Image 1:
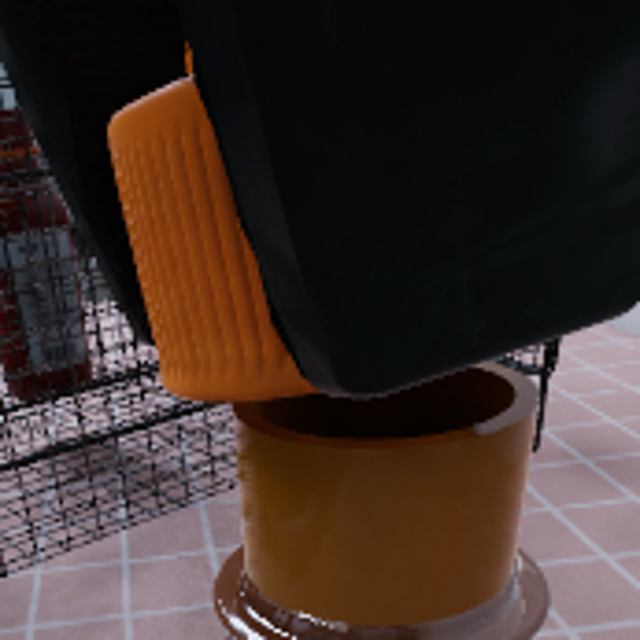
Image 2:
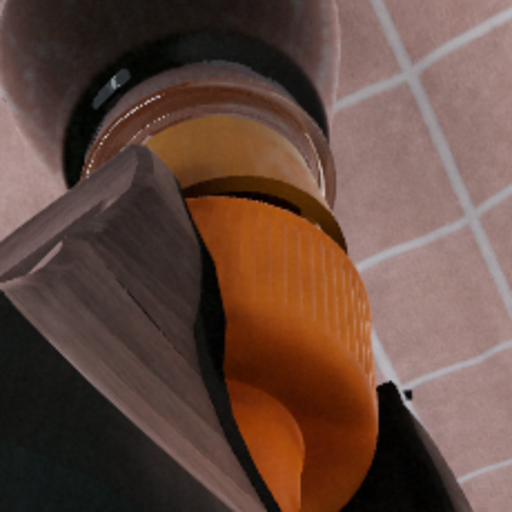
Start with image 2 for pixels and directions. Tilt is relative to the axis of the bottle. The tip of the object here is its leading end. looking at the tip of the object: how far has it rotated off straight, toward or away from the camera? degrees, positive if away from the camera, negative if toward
+3°

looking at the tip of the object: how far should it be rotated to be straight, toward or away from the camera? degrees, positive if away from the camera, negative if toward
-3°

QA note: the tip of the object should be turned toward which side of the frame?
Left

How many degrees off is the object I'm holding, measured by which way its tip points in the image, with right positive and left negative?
10°

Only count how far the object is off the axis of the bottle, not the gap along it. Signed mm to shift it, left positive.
-3 mm

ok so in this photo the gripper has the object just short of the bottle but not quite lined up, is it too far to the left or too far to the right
too far to the left

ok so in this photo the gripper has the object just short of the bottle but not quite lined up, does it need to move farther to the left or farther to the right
farther to the right

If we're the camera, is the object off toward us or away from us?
away from us

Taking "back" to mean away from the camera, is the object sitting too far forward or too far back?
too far back

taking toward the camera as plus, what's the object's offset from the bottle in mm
-2 mm
